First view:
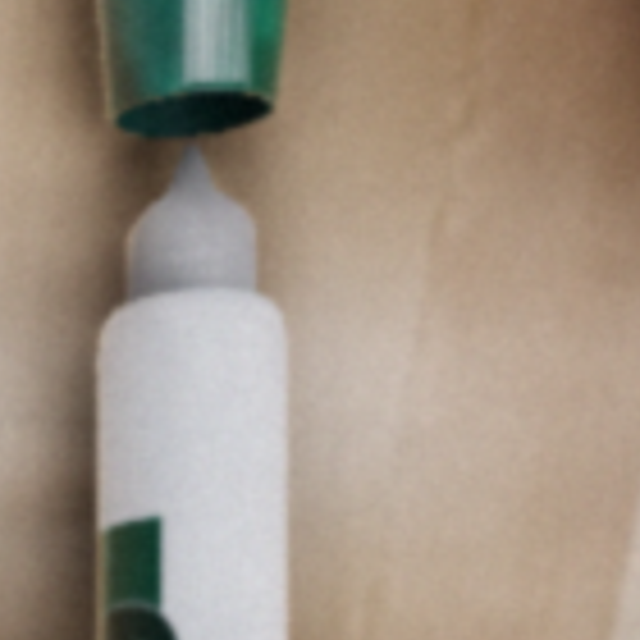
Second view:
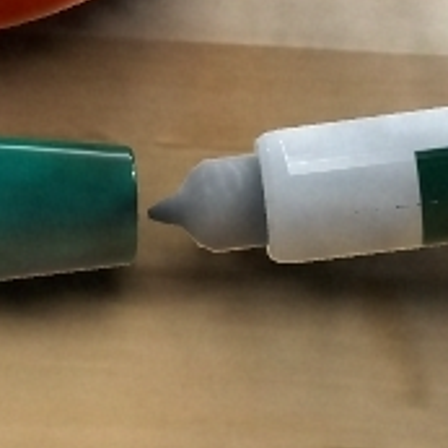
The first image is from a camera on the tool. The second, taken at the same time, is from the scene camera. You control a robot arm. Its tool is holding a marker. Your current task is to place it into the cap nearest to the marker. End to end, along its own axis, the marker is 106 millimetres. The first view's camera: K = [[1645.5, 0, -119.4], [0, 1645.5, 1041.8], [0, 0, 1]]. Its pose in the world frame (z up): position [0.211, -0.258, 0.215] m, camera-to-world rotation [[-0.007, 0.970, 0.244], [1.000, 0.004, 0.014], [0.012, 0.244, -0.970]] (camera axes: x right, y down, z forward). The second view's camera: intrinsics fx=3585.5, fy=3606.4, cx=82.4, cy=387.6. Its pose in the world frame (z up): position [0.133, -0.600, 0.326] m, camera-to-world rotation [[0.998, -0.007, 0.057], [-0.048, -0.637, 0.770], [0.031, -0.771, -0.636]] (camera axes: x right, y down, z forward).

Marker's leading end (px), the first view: x=191, y=147
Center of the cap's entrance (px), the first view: x=192, y=115
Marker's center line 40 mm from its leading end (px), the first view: x=191, y=590
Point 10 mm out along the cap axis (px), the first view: x=191, y=234
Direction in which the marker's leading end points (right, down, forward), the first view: [-0.02, -0.99, -0.11]
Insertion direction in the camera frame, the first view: [-0.04, -0.97, -0.25]
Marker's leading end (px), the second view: x=148, y=214
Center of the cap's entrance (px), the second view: x=131, y=204
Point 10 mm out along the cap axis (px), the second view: x=208, y=202
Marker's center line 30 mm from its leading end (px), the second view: x=377, y=184
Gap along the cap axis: 2.3 mm
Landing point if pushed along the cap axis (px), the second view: x=130, y=214
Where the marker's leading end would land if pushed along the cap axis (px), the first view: x=191, y=120

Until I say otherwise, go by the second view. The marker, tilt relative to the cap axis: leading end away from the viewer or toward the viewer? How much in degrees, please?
Away, 5.7 deg

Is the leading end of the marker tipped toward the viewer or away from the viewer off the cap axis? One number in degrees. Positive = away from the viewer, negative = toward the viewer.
+5.7

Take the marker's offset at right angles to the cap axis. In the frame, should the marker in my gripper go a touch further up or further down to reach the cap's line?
up

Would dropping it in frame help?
No

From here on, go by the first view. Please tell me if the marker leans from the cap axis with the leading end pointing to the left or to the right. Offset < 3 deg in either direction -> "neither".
neither
